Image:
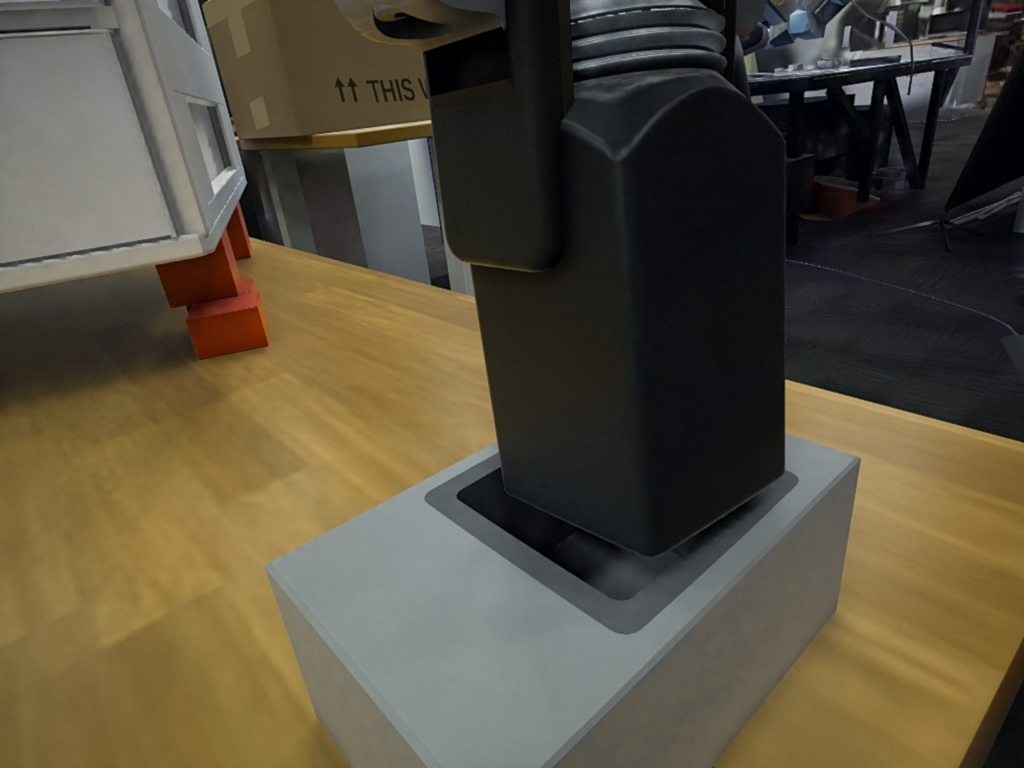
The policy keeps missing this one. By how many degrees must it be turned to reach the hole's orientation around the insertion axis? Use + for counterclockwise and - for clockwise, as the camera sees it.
3°
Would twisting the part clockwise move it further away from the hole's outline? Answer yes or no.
Yes
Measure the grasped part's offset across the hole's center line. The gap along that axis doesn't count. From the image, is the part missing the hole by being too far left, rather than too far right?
No
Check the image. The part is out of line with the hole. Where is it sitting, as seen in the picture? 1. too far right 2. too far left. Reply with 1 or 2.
1
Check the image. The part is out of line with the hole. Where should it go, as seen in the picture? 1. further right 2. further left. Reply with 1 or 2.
2
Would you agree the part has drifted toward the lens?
Yes
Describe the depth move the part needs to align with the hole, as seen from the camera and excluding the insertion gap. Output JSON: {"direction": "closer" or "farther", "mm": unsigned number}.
{"direction": "farther", "mm": 4.0}
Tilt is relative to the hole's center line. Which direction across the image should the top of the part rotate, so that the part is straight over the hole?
Right
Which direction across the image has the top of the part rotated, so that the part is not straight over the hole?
Left
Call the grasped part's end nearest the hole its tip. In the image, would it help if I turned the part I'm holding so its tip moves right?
No
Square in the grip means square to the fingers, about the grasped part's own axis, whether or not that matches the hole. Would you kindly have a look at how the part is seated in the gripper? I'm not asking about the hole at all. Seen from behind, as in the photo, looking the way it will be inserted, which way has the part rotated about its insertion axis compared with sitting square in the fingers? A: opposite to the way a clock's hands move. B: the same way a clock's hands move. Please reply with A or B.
B
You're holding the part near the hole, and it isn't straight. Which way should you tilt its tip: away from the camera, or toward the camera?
away
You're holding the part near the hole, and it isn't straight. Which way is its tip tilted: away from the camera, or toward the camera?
toward
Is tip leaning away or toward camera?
toward
